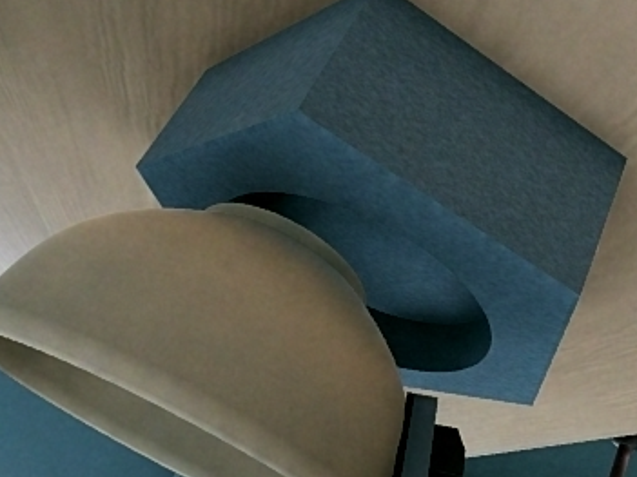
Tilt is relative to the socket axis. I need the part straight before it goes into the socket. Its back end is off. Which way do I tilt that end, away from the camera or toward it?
Away from the camera.
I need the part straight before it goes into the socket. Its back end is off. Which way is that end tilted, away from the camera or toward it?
Toward the camera.
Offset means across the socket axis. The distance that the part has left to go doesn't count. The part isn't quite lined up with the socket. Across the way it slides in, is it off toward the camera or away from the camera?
toward
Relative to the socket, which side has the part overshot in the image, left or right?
Left
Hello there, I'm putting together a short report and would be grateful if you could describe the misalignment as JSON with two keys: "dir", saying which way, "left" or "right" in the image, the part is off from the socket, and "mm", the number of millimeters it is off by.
{"dir": "left", "mm": 18.9}
